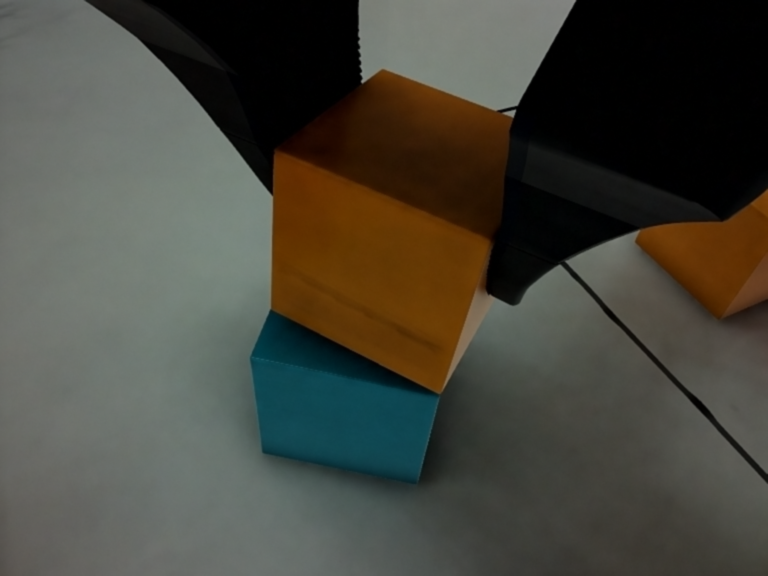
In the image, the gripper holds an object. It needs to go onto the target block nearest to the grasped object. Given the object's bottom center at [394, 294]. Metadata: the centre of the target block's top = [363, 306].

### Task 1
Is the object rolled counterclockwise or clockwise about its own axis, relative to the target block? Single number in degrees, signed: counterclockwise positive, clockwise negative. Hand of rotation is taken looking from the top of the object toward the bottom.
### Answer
-17
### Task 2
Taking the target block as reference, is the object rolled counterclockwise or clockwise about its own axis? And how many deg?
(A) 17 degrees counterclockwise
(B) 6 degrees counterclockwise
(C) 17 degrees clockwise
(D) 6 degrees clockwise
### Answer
C
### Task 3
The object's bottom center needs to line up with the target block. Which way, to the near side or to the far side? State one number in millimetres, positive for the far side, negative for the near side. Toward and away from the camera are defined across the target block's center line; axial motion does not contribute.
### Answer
-2.0
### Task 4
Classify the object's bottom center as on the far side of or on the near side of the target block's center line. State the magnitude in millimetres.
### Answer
Far side, 2.0 mm
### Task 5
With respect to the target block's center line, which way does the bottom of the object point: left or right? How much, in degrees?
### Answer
Left, 3 degrees
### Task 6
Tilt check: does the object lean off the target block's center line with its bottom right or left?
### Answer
Left
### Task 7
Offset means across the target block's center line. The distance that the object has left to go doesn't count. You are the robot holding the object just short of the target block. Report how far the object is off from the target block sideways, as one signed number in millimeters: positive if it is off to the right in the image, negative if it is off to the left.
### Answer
+6.7 mm
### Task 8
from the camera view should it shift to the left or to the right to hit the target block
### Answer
to the left
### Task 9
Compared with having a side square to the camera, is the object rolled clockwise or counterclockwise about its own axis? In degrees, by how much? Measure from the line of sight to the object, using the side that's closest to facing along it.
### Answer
Clockwise, 18 degrees
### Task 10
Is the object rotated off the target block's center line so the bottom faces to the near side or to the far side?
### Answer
Near side
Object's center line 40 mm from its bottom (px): [427, 140]
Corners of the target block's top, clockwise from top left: [301, 232], [461, 262], [440, 398], [247, 359]
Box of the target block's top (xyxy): [247, 232, 461, 398]
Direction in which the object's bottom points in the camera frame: [-0.14, 0.71, 0.69]
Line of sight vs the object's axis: 46 degrees
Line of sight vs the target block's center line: 41 degrees
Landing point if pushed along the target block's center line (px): [393, 303]
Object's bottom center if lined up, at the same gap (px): [364, 297]
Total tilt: 4 degrees
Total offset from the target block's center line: 6.9 mm
